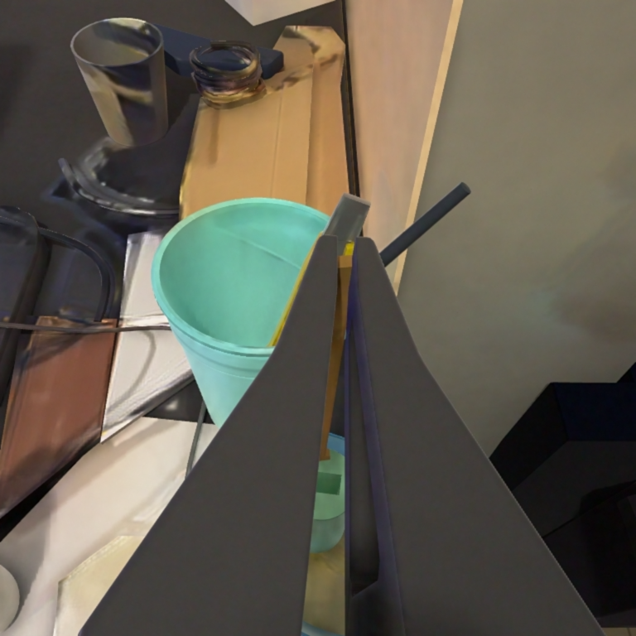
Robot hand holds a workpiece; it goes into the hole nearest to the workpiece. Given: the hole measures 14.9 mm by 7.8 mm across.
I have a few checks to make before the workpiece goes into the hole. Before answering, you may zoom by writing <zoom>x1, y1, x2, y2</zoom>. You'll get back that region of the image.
<zoom>260, 410, 360, 510</zoom>
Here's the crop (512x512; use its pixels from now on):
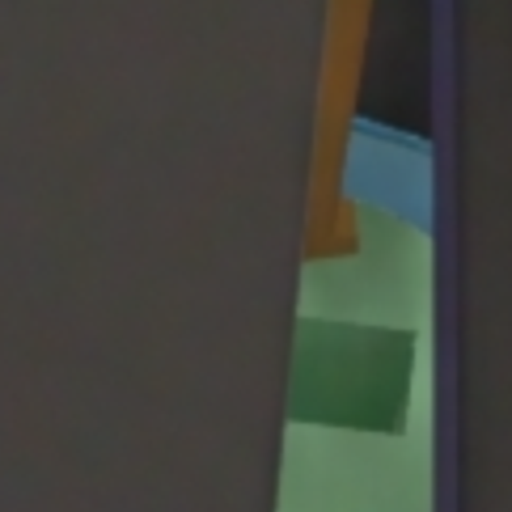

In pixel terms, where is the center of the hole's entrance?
(311,370)

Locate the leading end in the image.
(287,243)

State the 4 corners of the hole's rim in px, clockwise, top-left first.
(218,305), (417,331), (407,436), (204,409)

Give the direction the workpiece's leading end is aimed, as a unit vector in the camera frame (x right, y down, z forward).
[-0.04, 0.55, 0.83]

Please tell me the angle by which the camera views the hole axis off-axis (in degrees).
17.7 degrees

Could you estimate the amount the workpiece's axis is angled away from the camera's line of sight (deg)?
19.5 degrees

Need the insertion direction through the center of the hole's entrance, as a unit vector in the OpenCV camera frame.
[-0.04, 0.56, 0.83]

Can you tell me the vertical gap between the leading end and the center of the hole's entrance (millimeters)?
11.4 mm

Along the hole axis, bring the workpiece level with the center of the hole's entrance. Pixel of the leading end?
(280,296)

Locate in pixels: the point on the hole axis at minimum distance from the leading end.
(319,320)

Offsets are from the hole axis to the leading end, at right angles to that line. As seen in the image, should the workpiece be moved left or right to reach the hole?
Right

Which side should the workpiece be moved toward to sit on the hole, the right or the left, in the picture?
right

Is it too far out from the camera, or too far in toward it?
Too far out from the camera, 5.2 mm.

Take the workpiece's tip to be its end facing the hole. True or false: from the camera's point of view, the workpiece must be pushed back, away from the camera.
False

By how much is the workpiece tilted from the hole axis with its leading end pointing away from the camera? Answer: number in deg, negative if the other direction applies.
0.6

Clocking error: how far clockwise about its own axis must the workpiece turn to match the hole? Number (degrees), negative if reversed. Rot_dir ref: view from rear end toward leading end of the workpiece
14.7
